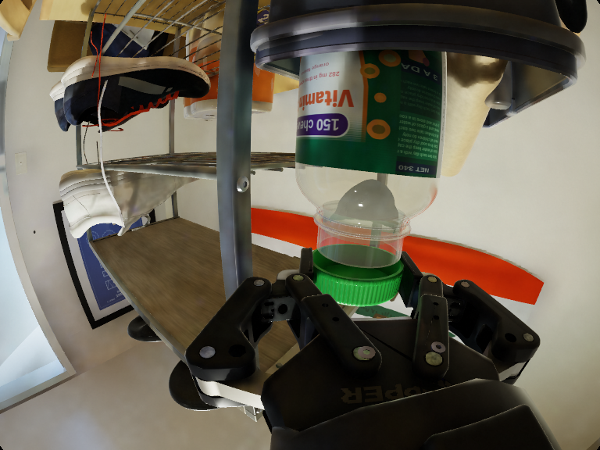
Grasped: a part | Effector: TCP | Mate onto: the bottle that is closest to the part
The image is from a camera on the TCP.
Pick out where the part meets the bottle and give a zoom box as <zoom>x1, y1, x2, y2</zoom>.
<zoom>290, 180, 460, 350</zoom>
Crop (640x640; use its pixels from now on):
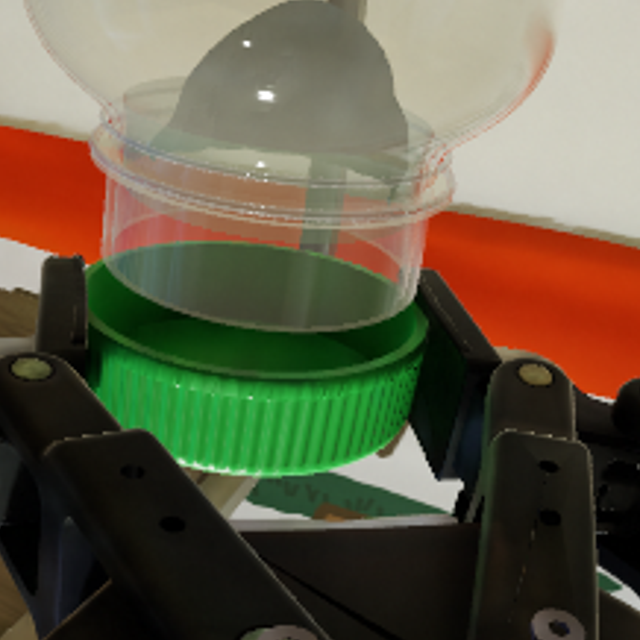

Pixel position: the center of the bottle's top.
(259, 261)

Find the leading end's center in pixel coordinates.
(251, 298)

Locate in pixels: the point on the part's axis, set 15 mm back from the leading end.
(241, 379)

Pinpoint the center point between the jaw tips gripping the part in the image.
(234, 299)

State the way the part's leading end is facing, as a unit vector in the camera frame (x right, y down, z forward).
[0.03, -0.97, -0.25]

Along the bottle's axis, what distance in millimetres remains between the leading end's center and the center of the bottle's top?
8.1 mm

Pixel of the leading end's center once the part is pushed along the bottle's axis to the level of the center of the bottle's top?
(257, 252)

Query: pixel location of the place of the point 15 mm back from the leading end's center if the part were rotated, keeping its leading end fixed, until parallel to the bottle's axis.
(239, 377)

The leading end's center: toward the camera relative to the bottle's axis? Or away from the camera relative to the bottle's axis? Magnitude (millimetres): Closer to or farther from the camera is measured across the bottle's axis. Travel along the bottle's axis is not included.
Away, 3.7 mm

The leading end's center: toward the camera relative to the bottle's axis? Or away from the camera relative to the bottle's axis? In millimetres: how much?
Away, 3.7 mm

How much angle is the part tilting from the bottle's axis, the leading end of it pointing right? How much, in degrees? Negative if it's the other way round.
-1.4

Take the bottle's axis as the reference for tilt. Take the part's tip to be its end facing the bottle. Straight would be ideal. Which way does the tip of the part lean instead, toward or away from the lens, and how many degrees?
Away from the lens, 2.9°

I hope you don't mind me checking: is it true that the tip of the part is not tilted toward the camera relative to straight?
Yes
